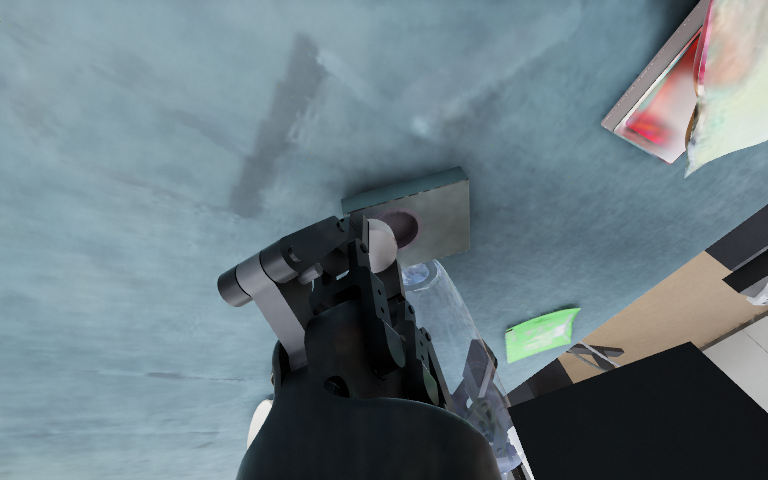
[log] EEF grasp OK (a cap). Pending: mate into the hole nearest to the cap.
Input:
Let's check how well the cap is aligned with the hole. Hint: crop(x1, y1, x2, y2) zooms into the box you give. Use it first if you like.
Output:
crop(270, 150, 440, 320)
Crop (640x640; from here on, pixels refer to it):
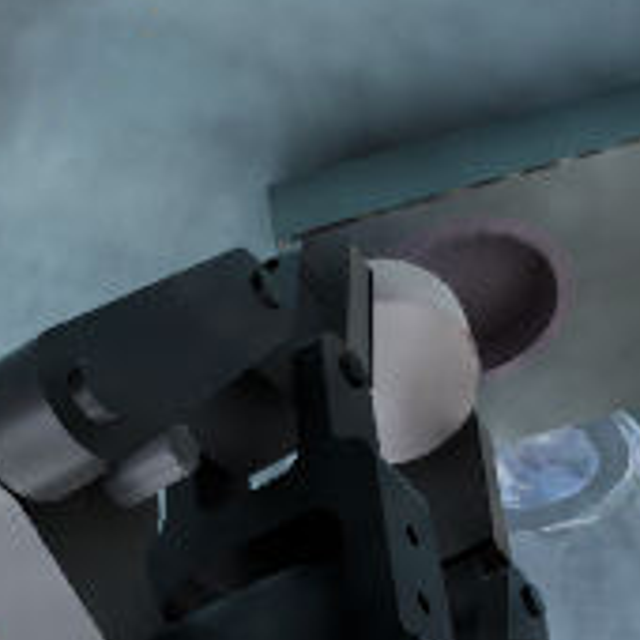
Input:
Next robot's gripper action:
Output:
Swing the cap's tail end 15° away from the viewer, pivoting on its leading end. Move the cap 17.2 mm to the right and 12.8 mm away from the viewer. Then push it straight in.
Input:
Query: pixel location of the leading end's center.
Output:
(374, 339)
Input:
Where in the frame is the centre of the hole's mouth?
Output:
(465, 308)
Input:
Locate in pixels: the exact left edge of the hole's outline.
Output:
(372, 334)
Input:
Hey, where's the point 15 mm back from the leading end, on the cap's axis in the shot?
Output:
(384, 382)
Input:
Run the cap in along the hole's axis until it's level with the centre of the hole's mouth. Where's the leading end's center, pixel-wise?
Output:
(361, 283)
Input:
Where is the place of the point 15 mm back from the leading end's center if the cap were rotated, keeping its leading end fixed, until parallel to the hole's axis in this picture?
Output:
(389, 400)
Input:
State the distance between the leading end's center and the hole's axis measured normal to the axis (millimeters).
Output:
21.5 mm
